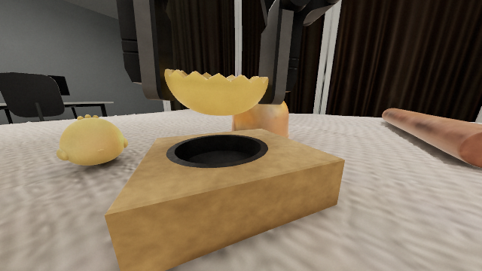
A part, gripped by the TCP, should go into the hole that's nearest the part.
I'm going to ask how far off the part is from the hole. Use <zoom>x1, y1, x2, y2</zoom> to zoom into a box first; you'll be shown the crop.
<zoom>130, 60, 290, 220</zoom>
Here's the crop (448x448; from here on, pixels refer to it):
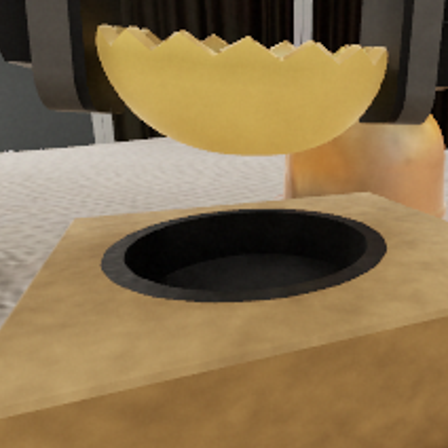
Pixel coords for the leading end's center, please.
[248, 144]
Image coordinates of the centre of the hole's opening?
[250, 240]
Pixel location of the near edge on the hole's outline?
[252, 290]
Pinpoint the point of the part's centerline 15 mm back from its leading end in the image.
[249, 59]
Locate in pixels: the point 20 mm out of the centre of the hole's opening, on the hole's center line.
[245, 138]
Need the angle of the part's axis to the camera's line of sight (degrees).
76 deg
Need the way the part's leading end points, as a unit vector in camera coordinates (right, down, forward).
[-0.07, 0.92, 0.38]
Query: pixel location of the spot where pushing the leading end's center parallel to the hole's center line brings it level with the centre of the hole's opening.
[252, 239]
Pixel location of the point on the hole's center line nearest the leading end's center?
[246, 144]
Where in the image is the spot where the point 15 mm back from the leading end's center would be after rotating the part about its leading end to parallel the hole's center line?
[244, 59]
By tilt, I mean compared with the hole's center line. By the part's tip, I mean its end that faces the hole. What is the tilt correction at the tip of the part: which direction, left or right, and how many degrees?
Right, 3°
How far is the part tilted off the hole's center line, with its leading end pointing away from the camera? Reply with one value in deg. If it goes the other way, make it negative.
9
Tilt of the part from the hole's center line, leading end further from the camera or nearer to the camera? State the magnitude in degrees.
further, 9 deg
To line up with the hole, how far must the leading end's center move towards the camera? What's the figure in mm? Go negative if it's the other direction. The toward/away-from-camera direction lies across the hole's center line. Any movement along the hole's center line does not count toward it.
0.7
